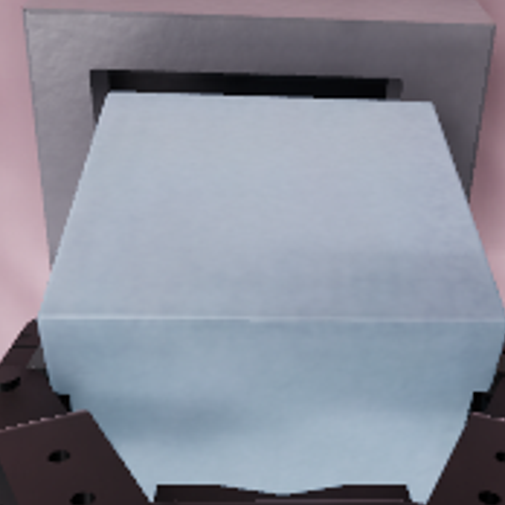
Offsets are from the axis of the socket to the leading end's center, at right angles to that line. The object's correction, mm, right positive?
-5.2 mm

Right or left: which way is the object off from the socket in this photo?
It's off to the right.

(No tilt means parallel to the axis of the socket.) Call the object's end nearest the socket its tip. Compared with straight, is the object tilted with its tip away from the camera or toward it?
It's tilted with its tip toward the camera.

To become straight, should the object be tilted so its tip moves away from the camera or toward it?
It should be tilted so its tip moves away from the camera.

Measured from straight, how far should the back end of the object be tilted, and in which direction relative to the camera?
7°, toward the camera
